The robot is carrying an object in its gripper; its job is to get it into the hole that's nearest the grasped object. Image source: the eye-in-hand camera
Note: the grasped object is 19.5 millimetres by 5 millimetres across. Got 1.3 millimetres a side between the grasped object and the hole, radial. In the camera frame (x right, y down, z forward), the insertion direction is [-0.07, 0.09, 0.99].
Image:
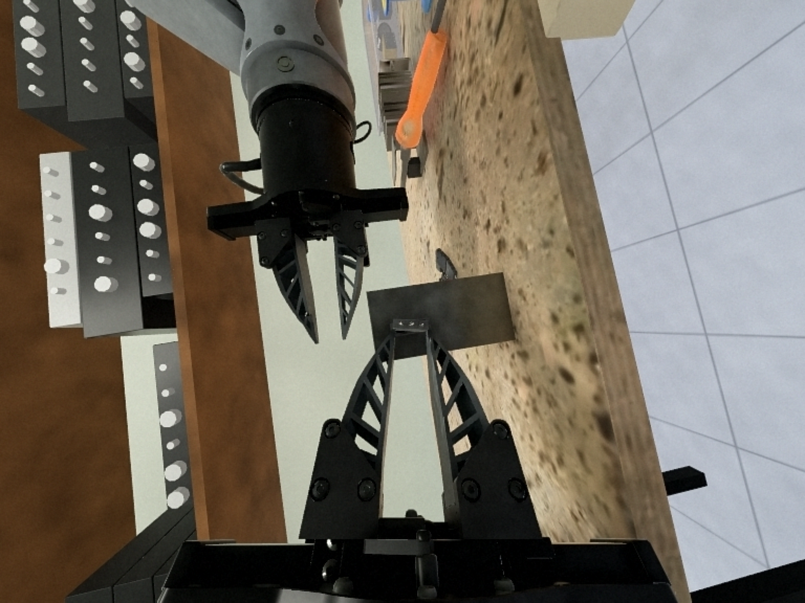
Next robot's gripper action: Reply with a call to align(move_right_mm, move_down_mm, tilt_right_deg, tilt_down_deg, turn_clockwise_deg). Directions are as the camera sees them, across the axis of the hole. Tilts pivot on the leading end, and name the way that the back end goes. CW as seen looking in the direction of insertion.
align(1.9, 0.0, 4, 5, -12)

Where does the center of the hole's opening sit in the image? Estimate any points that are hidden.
[410, 327]

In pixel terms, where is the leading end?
[409, 327]

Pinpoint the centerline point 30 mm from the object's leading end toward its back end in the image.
[411, 323]

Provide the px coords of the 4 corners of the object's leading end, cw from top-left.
[394, 322], [424, 324], [424, 332], [393, 330]

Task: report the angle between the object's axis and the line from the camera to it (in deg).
4°

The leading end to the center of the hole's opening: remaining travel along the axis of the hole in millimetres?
Unclear from nearly end-on: roughly 0 to 13 mm. A side view would settle it.

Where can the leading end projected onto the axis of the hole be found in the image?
[412, 327]

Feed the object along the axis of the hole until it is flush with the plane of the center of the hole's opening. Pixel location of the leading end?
[407, 327]
